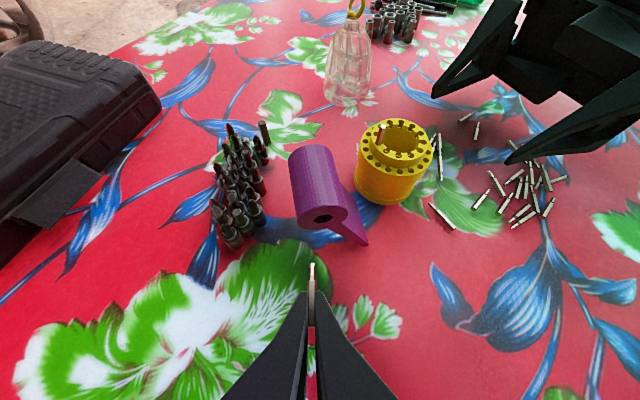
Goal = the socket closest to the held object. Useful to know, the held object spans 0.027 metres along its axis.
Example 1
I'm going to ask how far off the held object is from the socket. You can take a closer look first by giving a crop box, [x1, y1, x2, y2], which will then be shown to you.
[250, 190, 400, 340]
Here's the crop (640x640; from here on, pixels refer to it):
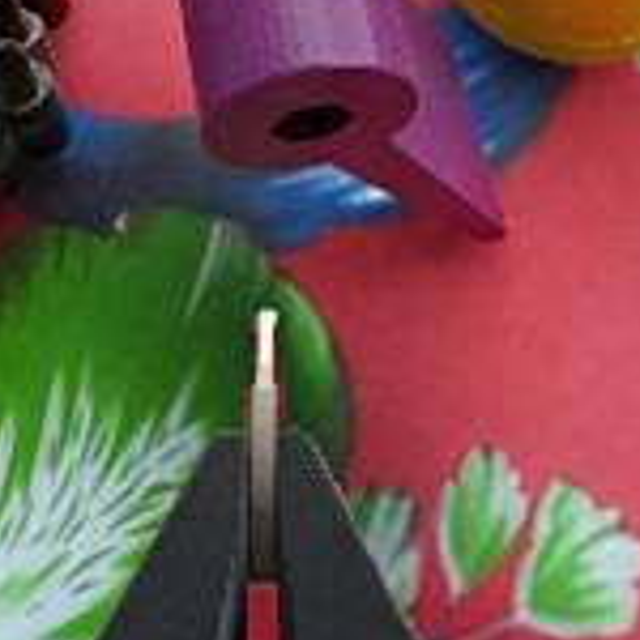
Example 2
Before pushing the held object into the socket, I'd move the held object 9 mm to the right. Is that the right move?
No. Swing the held object's tail end 10 degrees to the right and 4 degrees away from the viewer, pivoting on its leading end. Then make that move, and slide it straight in.
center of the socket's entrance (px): (311, 123)
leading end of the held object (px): (265, 311)
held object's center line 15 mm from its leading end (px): (263, 453)
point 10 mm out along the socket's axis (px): (328, 201)
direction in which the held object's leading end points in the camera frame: [0.00, -0.84, 0.55]
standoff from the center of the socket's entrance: 21 mm
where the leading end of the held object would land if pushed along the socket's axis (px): (236, 145)
